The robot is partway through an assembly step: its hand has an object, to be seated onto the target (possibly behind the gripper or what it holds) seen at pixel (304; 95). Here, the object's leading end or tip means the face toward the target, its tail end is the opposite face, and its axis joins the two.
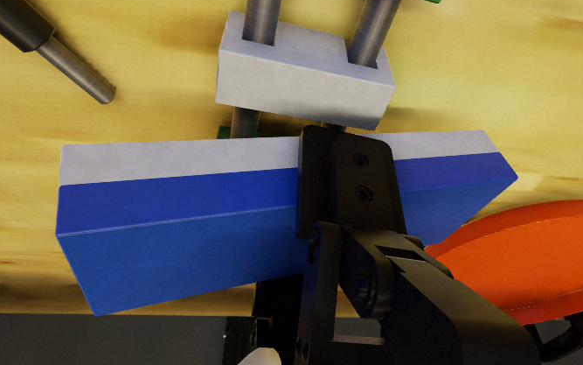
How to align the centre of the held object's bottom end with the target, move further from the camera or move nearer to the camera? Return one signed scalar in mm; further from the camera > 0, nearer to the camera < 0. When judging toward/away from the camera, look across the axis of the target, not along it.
-18.0
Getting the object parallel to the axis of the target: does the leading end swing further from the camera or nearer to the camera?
Further
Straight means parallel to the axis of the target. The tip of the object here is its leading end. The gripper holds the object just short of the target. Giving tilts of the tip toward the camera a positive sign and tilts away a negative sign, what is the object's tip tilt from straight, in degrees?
+8°
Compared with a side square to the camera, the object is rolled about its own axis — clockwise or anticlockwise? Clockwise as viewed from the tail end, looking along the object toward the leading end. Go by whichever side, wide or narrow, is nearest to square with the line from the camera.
Clockwise
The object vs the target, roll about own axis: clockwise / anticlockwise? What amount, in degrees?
Clockwise, 4 deg
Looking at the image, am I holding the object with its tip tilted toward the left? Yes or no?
Yes
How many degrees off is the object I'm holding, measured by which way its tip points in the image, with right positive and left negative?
-16°
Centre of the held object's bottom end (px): (305, 181)
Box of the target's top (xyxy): [214, 50, 397, 131]
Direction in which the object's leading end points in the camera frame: [-0.32, -0.79, 0.52]
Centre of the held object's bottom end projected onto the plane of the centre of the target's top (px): (304, 125)
